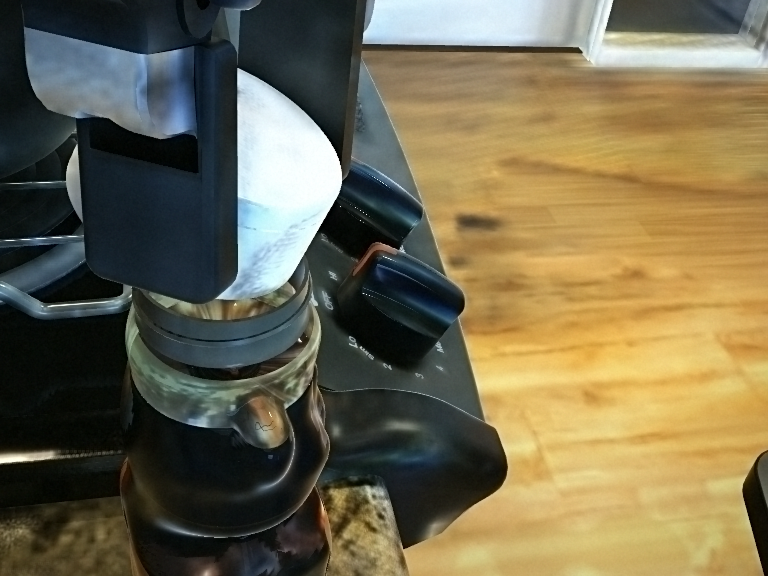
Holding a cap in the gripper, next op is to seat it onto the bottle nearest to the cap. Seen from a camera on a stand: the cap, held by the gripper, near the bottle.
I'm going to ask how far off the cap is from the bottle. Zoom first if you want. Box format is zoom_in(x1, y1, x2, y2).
zoom_in(20, 126, 470, 576)
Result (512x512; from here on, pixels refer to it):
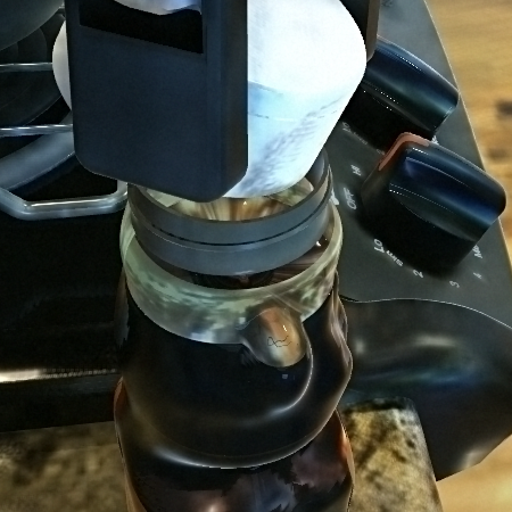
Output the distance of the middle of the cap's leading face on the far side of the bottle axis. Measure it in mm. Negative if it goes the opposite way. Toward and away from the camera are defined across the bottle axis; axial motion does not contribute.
-10
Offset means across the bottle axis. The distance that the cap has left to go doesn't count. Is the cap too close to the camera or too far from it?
Too close
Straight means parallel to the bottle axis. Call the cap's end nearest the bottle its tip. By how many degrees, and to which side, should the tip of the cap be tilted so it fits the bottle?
24° to the right
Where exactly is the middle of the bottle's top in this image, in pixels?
(231, 160)
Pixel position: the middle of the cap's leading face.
(191, 97)
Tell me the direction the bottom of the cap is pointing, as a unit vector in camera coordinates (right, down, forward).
[-0.50, 0.68, 0.54]
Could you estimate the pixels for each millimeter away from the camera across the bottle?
3.6
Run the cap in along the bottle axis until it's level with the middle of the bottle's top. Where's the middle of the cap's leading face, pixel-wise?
(195, 197)
